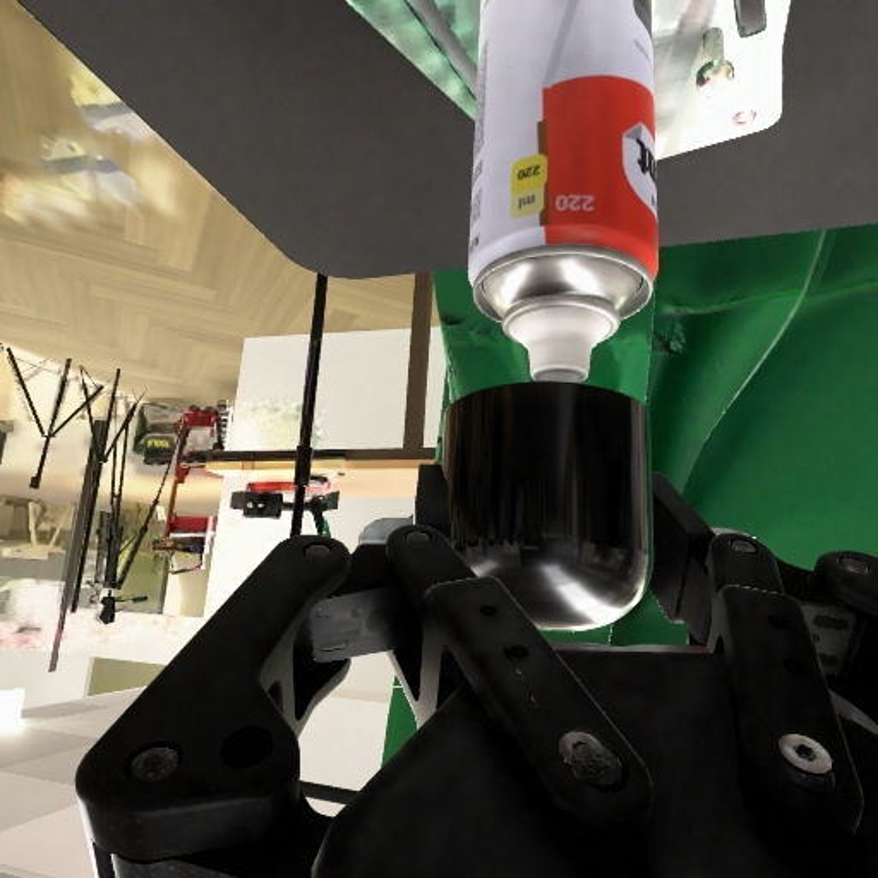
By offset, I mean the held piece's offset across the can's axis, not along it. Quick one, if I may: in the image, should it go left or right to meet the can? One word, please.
right
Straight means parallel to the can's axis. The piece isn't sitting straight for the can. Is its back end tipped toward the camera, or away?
Toward
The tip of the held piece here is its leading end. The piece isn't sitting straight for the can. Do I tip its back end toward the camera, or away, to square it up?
Away
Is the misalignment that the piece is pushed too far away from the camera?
No
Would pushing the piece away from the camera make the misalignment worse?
No
